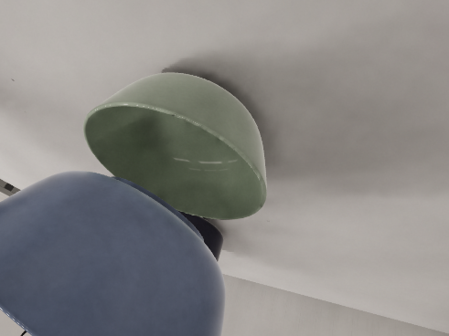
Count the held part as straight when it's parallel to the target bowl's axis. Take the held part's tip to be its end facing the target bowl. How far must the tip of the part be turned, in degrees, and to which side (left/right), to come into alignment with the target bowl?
10 degrees, left
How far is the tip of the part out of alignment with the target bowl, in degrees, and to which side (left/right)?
10 degrees, right
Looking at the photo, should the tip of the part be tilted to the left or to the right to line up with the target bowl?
To the left.
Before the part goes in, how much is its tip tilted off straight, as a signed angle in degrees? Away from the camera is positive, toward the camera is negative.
-3°
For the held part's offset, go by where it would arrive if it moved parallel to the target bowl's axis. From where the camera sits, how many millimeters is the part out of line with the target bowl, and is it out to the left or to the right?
1.5 mm, to the right
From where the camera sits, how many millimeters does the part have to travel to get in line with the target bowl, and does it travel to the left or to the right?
1.5 mm, to the left
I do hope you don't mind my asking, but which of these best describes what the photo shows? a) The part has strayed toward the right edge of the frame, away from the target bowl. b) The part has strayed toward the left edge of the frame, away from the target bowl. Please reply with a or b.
a
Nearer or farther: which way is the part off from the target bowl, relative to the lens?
Nearer
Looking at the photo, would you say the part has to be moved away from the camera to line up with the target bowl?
Yes
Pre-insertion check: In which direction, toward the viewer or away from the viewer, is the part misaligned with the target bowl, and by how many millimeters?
Toward the viewer, 17.6 mm
